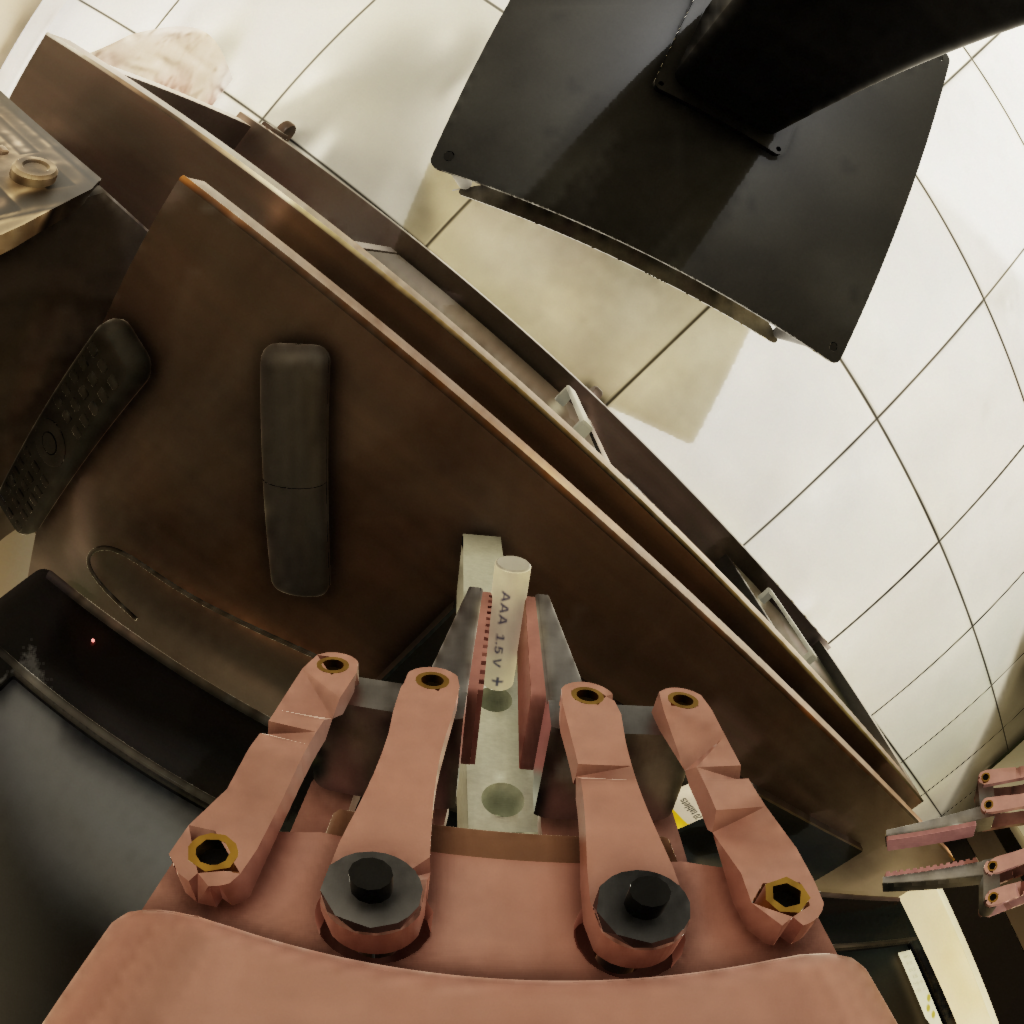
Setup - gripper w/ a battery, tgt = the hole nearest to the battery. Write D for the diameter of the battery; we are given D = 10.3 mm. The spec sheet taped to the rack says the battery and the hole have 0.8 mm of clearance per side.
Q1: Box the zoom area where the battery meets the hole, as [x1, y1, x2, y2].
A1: [390, 570, 580, 760]
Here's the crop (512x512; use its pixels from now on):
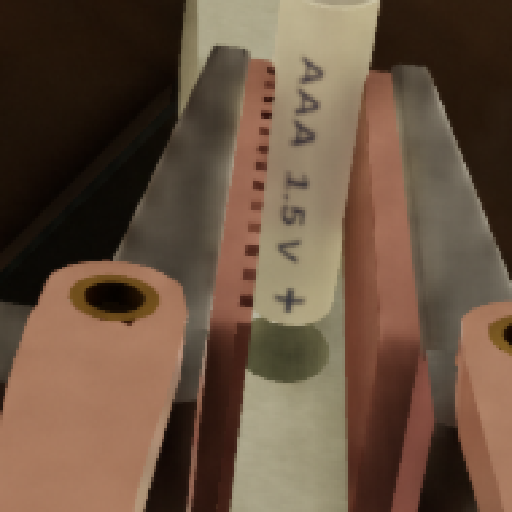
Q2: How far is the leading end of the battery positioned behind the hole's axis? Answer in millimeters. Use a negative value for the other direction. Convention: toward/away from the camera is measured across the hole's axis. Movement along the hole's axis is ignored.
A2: -2
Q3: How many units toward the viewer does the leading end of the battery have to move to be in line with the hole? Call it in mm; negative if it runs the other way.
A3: -2
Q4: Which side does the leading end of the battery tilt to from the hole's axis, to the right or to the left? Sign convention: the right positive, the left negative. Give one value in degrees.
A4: +1
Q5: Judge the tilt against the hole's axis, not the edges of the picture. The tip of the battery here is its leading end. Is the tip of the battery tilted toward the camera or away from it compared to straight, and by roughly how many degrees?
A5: Toward the camera, 3°
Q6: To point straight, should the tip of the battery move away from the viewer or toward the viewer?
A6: away
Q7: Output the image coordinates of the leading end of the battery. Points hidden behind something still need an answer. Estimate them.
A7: [287, 307]
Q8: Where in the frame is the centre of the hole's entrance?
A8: [281, 347]
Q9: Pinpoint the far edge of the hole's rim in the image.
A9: [286, 315]
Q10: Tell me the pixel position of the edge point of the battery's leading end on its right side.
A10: [330, 313]
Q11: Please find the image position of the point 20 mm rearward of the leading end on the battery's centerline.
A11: [306, 171]
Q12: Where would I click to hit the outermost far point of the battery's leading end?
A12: [292, 281]
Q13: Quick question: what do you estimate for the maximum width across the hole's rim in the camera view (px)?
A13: 98
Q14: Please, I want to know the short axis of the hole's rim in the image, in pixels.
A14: 67
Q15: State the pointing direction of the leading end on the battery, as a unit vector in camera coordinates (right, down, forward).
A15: [-0.12, 0.93, 0.35]
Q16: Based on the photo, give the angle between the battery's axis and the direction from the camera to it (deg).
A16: 51
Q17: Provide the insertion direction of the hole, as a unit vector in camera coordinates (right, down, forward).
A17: [-0.14, 0.90, 0.41]
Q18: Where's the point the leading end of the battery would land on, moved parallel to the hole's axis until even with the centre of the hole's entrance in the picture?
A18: [279, 356]
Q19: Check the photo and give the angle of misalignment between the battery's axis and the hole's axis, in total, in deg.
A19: 4
